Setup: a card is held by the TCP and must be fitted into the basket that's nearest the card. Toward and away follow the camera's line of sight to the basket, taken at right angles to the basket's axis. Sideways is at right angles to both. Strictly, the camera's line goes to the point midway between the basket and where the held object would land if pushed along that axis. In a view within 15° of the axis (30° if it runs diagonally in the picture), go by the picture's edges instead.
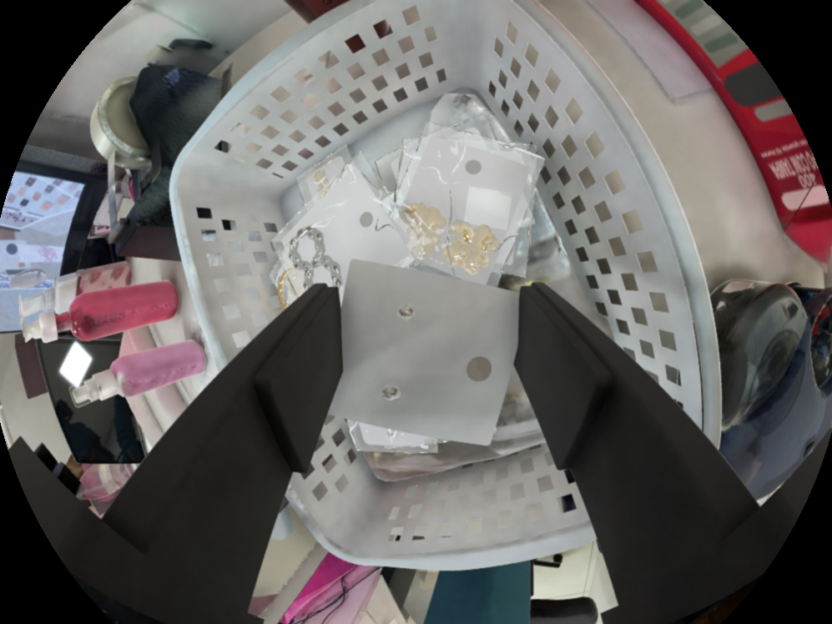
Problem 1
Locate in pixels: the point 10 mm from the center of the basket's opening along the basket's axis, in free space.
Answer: (371, 289)
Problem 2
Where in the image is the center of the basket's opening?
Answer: (384, 286)
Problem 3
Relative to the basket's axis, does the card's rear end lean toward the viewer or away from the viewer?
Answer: Toward
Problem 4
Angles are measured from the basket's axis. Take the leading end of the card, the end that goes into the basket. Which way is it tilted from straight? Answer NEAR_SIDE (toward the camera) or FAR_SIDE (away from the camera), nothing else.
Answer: FAR_SIDE
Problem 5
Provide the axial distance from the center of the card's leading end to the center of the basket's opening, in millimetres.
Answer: 12.0 mm
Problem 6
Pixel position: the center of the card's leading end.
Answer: (423, 358)
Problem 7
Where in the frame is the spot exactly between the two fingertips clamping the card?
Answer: (429, 323)
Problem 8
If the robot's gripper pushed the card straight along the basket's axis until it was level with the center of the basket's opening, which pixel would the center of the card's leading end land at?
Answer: (433, 346)
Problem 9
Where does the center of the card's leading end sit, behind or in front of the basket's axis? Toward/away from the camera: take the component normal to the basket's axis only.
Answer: In front
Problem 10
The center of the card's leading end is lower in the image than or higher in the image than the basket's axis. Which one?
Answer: Lower
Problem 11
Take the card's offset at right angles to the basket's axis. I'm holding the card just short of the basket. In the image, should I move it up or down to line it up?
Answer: up
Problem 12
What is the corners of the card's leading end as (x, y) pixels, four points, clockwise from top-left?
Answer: (351, 258), (528, 294), (489, 445), (326, 412)
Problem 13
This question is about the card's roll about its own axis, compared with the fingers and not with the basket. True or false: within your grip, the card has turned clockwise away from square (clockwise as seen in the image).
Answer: True
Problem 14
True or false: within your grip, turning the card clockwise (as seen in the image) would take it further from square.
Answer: True
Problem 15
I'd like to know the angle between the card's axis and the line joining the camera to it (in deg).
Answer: 12.1°
